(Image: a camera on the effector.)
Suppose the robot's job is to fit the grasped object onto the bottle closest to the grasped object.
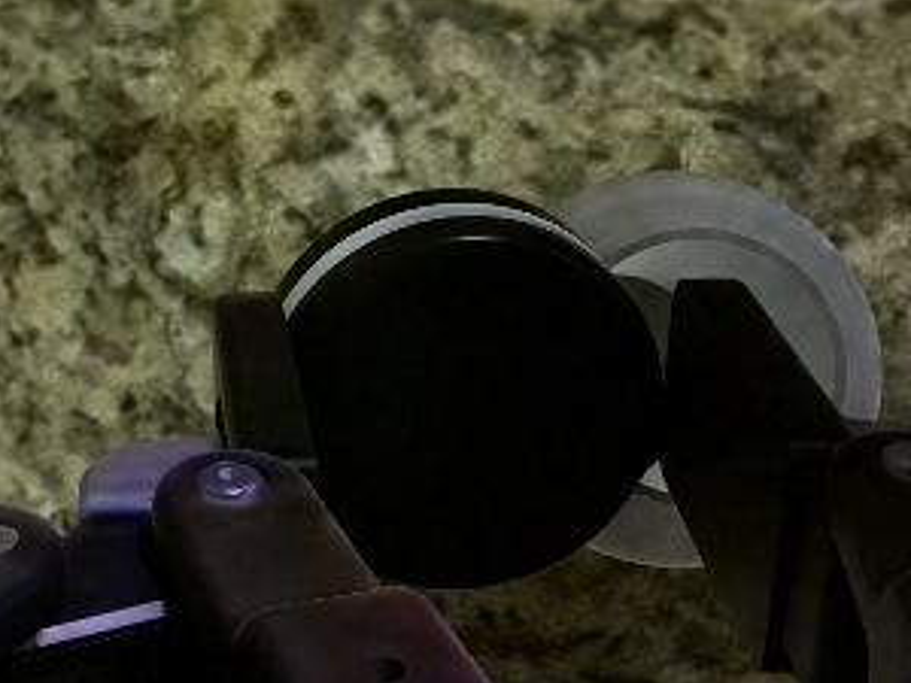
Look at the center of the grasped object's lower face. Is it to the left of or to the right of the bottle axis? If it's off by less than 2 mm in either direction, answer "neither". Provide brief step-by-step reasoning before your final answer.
Leading end at (439, 365), bottle at (698, 367)
Gap along the axis ≈ 15.8 mm
Pushed straight on, it lands at (440, 365)
Its miss has a component of 258.4 px to the left
Scale that way ≈ 8.98 px/mm
Offset = 258.4 / 8.98 = 28.8 mm
Answer: Left
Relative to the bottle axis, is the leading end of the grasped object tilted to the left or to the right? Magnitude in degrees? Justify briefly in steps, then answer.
Leading end at (439, 365)
10 mm back along its center line: (459, 404)
If it were straight, that would be at (438, 365)
The difference has a component of 19.7 px to the right
At about 10.03 px/mm, that's 19.7 / 10.03 = 2.0 mm
Its tail end leans asin(2.0 / 10) = 12° that way, so its leading end points to the left
Answer: 12 degrees left
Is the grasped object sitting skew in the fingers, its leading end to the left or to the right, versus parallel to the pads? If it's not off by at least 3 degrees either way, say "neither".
neither
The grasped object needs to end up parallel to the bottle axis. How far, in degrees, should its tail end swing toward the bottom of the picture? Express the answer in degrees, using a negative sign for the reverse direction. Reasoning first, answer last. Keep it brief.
Leading end at (439, 365)
10 mm back along its center line: (459, 404)
If it were straight, that would be at (438, 365)
The difference has a component of 39.1 px toward the bottom of the picture
At about 9.89 px/mm, that's 39.1 / 9.89 = 4.0 mm
Its tail end leans asin(4.0 / 10) = 24° that way, so its leading end points toward the top of the picture
Answer: -24
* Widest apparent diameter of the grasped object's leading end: 379 px
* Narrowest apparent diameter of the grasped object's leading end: 339 px
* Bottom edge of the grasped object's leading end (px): (426, 532)
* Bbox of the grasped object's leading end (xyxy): [253, 187, 626, 531]
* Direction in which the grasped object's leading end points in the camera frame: [-0.03, -0.32, 0.95]
